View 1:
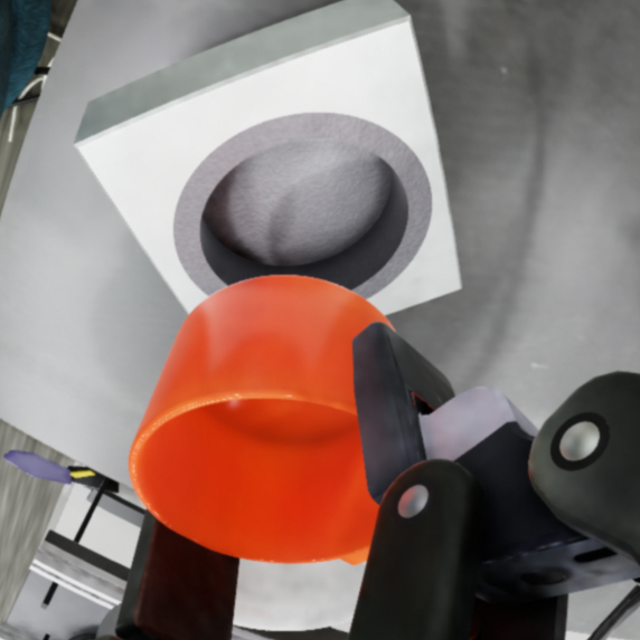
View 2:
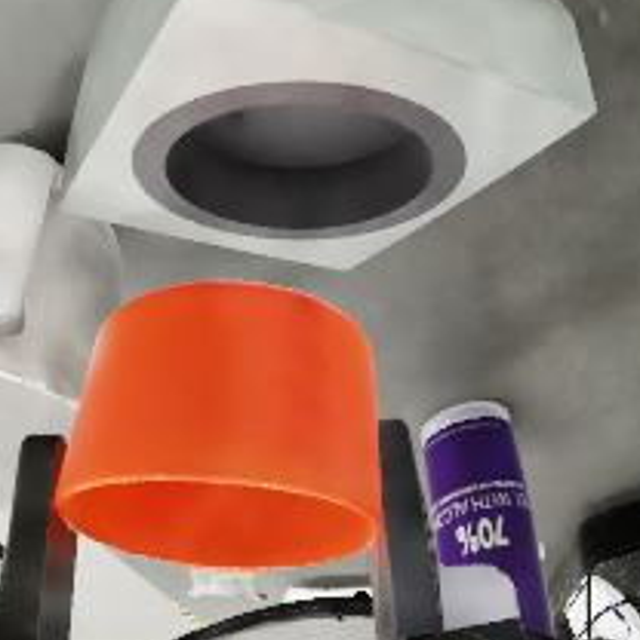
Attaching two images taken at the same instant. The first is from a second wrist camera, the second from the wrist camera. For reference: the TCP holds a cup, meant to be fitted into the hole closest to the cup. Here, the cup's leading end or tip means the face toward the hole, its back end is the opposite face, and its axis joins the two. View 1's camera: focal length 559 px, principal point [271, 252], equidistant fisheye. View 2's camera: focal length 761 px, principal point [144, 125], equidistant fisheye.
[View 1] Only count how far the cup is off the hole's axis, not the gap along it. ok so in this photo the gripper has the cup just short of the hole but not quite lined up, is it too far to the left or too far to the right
too far to the left
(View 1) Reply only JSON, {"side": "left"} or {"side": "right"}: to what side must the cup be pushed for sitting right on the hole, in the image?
{"side": "right"}
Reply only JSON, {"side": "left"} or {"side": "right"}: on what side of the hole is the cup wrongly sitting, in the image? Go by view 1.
{"side": "left"}
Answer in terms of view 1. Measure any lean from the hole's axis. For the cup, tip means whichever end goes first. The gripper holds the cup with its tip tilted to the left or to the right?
The tip is tilted to the right.
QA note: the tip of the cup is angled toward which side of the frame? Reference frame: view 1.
Right
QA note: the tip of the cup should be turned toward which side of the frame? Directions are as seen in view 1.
Left
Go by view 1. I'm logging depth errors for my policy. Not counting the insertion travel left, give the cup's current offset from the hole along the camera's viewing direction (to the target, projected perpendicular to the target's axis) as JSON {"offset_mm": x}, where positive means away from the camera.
{"offset_mm": 4.2}
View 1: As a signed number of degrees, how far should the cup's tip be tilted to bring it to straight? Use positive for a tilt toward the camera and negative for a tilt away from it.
+13°
